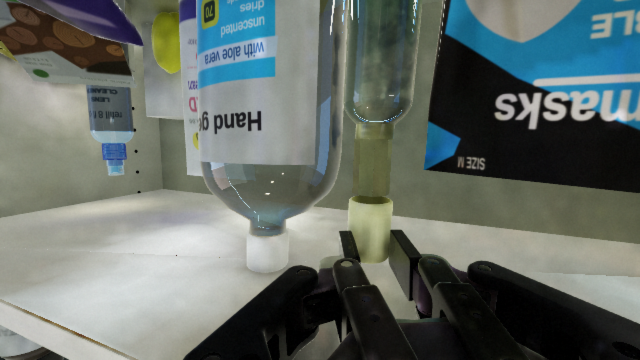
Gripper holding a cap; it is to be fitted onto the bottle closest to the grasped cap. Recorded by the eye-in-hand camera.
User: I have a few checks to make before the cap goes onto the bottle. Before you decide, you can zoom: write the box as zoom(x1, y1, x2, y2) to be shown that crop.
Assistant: zoom(300, 170, 420, 290)
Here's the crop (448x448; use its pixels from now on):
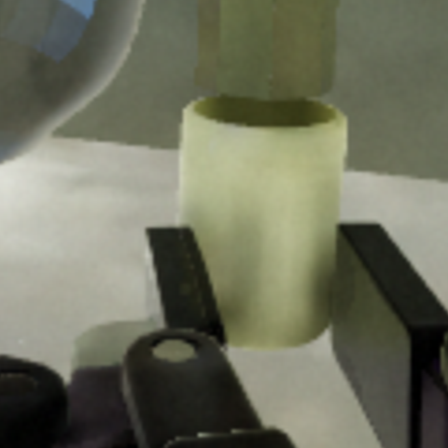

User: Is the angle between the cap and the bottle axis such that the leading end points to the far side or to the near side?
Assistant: near side

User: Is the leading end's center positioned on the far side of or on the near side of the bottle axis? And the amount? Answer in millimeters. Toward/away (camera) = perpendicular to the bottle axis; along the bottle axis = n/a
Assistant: Can't tell exactly from this view: probably between 5 mm to the near side and 8 mm to the far side. I'd look again from closer, or from another side.
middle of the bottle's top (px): (263, 86)
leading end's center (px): (264, 109)
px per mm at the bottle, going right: 6.6
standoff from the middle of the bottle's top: 3 mm
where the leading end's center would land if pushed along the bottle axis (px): (265, 87)
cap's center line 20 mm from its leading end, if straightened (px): (258, 234)
